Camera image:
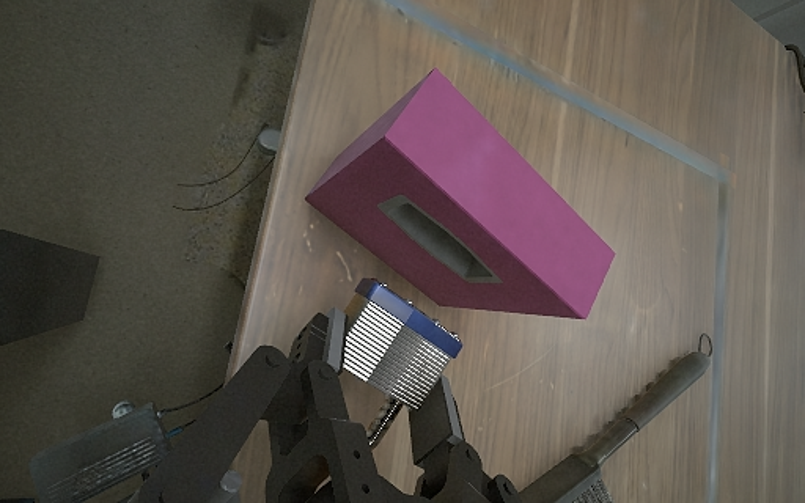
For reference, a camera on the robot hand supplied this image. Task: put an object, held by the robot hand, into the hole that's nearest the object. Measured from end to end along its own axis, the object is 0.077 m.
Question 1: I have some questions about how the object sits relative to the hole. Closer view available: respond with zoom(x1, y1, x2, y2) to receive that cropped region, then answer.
zoom(280, 110, 660, 490)
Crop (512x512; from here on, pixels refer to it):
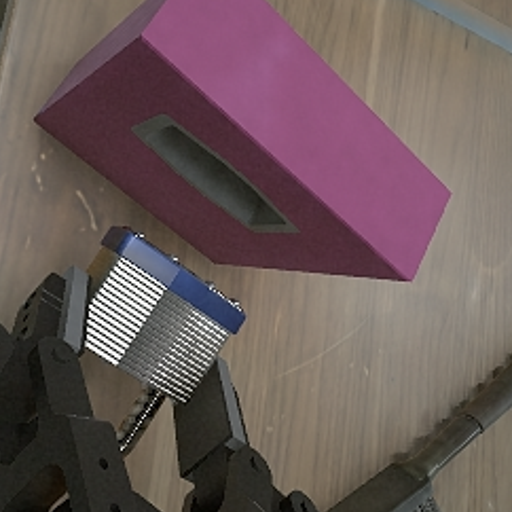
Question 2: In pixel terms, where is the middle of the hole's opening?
(214, 179)
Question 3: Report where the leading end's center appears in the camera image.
(183, 263)
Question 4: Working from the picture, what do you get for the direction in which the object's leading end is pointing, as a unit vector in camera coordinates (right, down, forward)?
[0.55, -0.82, 0.16]
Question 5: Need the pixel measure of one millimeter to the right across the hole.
2.8
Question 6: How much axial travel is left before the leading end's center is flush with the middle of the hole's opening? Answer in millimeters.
31.7 mm
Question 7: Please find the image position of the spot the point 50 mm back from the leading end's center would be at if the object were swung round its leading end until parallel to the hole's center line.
(102, 399)
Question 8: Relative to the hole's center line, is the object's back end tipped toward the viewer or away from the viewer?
away
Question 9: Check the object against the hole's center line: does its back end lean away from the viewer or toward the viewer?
away
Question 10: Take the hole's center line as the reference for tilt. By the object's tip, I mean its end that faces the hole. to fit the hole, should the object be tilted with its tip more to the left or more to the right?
left
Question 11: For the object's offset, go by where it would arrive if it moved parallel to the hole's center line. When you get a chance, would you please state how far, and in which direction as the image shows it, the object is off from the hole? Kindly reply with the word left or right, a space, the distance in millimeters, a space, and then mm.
right 6.0 mm
